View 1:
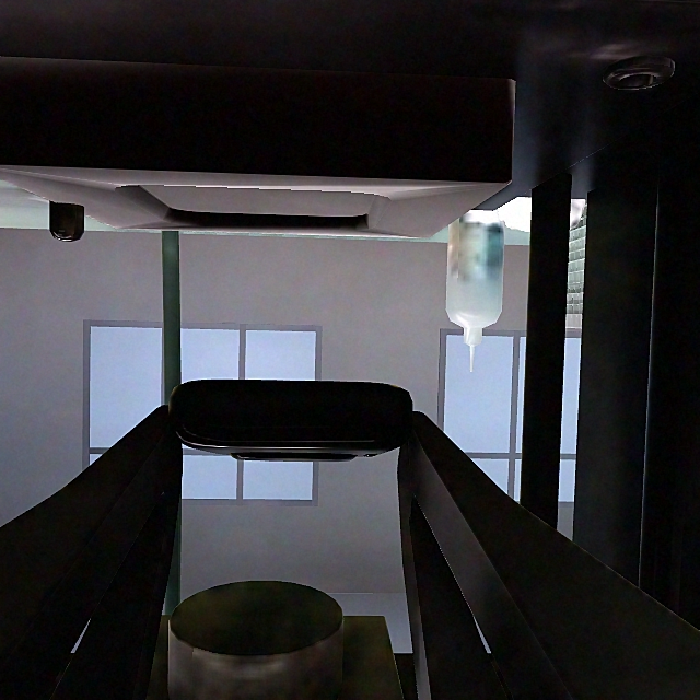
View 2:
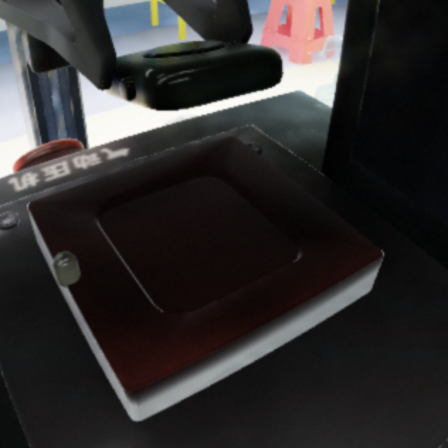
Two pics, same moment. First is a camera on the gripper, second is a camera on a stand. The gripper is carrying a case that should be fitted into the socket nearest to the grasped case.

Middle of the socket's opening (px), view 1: [262, 212]
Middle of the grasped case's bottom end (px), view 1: [295, 395]
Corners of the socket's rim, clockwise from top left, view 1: [100, 183], [397, 193], [371, 231], [170, 225]
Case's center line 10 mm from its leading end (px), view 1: [293, 451]
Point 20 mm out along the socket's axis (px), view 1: [261, 312]
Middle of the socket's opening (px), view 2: [195, 226]
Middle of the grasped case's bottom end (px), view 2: [189, 87]
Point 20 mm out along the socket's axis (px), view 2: [195, 167]
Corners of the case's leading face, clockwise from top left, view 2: [97, 93], [206, 67], [297, 84], [163, 118]
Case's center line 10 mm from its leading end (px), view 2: [184, 51]
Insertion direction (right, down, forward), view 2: [0.00, 0.76, 0.65]
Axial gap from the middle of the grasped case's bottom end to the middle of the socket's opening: 35 mm
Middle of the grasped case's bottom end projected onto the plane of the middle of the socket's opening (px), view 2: [190, 190]
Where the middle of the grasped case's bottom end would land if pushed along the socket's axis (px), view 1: [299, 200]
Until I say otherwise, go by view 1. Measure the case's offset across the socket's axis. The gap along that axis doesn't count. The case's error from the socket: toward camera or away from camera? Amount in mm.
Toward camera, 16 mm.
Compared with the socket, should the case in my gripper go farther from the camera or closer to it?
It should go farther from the camera.
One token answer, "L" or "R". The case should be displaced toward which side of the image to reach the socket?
L
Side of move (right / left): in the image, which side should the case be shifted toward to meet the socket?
Left
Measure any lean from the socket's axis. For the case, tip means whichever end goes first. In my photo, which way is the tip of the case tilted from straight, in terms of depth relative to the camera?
Away from the camera
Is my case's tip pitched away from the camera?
Yes.
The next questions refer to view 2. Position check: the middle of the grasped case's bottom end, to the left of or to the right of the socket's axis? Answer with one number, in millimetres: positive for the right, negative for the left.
-1
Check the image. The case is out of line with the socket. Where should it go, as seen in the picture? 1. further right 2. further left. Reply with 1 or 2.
1
